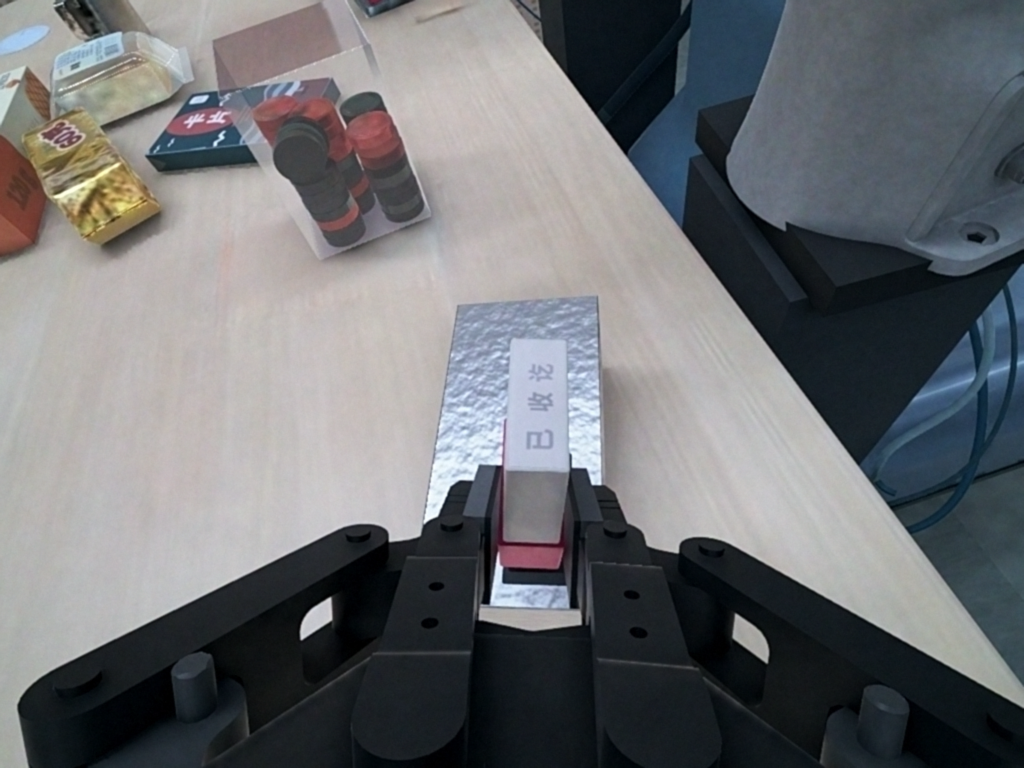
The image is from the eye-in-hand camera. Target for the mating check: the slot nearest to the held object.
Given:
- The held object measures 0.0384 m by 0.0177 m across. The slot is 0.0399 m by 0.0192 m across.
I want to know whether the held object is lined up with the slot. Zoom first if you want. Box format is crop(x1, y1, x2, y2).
crop(370, 310, 700, 640)
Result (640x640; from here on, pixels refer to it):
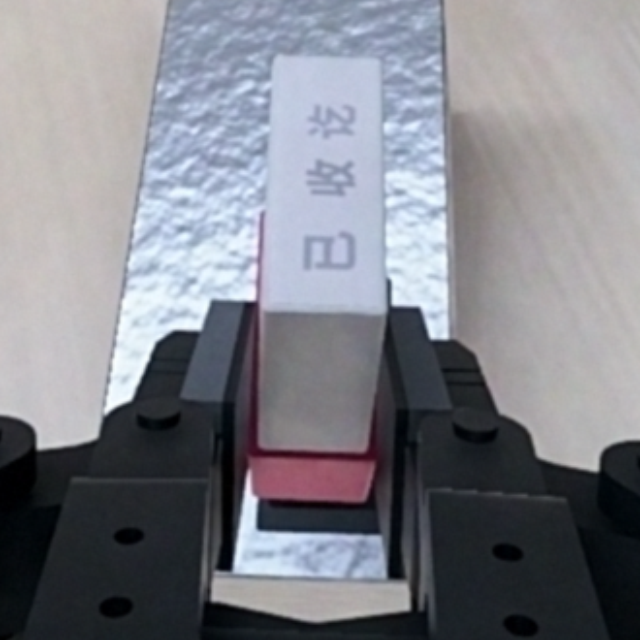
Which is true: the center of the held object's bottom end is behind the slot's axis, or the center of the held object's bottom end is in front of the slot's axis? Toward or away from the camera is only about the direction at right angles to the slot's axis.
in front
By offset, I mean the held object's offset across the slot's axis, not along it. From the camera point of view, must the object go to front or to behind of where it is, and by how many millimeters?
To behind, 4.9 mm
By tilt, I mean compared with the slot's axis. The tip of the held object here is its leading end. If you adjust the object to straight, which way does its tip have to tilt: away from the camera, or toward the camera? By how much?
Toward the camera, 4 degrees
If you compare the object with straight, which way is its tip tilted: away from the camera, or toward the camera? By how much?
Away from the camera, 4 degrees
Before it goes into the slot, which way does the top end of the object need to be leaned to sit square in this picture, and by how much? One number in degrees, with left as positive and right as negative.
9°
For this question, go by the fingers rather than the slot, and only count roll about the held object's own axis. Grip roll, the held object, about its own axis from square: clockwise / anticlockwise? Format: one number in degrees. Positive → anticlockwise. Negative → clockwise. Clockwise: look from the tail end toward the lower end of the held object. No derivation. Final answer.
0
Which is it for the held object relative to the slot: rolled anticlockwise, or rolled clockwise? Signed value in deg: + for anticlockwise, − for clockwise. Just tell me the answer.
2
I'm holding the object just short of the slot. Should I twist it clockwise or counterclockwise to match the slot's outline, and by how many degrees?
Clockwise, 2 degrees.
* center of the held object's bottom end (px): (311, 379)
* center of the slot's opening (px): (327, 397)
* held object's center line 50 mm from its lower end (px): (321, 236)
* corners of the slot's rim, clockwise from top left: (282, 297), (381, 296), (378, 510), (267, 507)
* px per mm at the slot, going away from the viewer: 5.3
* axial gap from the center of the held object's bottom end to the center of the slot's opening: 21.7 mm
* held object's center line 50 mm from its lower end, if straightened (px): (254, 230)
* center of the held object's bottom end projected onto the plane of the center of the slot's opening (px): (328, 424)
